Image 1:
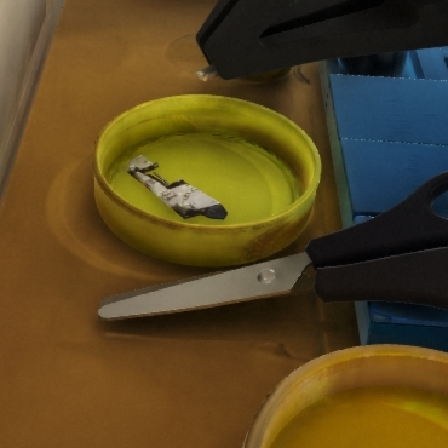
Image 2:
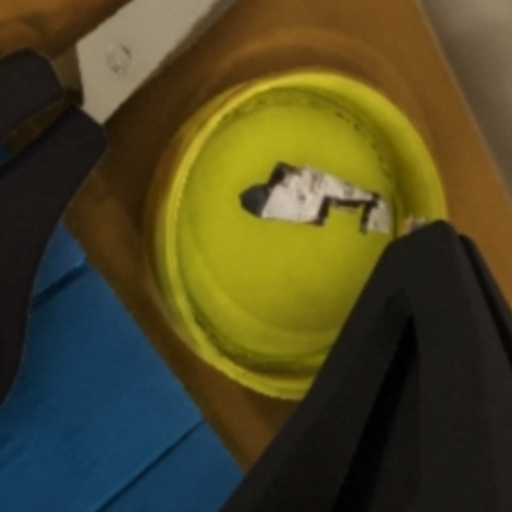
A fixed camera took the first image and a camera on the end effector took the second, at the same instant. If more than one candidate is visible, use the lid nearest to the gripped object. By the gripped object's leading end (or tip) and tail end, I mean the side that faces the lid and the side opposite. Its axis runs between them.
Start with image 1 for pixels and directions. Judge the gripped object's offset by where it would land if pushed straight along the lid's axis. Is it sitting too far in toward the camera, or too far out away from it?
Too far in toward the camera
